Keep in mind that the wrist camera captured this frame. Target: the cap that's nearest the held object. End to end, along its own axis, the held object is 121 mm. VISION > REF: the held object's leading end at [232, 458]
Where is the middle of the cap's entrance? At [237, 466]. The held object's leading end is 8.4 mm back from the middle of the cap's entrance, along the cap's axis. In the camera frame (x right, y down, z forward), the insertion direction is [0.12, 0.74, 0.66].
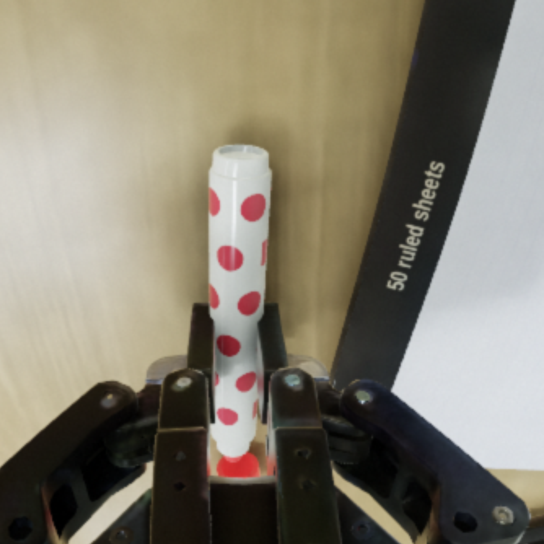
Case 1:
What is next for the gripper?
Swing the held object's rear end 9° left, pivoting on its leading end. Shift the held object 0.001 m right and 0.003 m away from the camera. Then slide it straight in.
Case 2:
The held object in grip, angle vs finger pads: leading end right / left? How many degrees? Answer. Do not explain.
Left, 1°
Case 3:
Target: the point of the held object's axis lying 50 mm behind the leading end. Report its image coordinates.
[235, 358]
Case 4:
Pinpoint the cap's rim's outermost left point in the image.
[221, 469]
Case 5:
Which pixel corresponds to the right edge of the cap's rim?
[253, 463]
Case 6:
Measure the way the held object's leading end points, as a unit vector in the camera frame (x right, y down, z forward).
[-0.03, 0.75, 0.67]
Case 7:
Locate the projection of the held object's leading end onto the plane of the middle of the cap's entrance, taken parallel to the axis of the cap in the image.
[235, 471]
